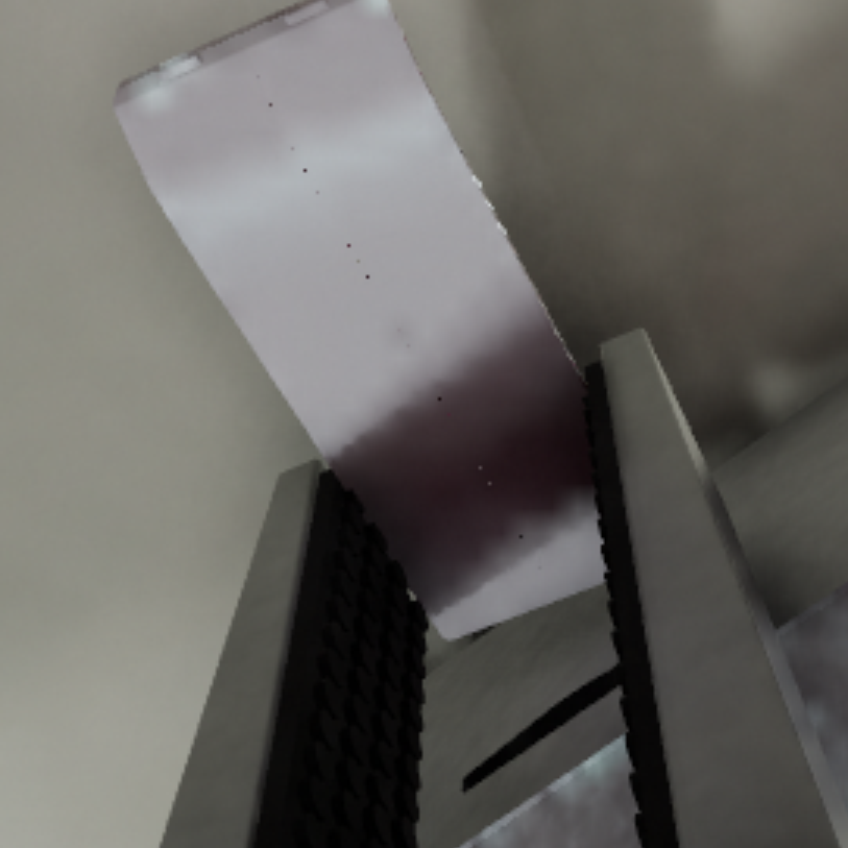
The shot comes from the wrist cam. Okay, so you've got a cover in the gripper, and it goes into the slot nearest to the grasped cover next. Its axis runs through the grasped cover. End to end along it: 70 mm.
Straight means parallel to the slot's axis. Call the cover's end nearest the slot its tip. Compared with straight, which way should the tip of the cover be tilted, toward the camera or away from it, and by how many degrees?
Toward the camera, 21°

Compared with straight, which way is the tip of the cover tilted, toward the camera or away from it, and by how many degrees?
Away from the camera, 21°

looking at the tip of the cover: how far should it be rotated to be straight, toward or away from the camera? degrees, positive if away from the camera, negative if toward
-21°

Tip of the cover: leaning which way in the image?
Left

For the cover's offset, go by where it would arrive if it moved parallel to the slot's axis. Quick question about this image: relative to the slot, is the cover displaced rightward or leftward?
It's displaced rightward.

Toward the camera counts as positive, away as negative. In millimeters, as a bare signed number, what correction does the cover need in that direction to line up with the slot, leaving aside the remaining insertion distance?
12.0

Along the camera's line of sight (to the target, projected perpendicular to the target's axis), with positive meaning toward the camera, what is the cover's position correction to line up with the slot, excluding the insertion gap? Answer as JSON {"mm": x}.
{"mm": 12.0}
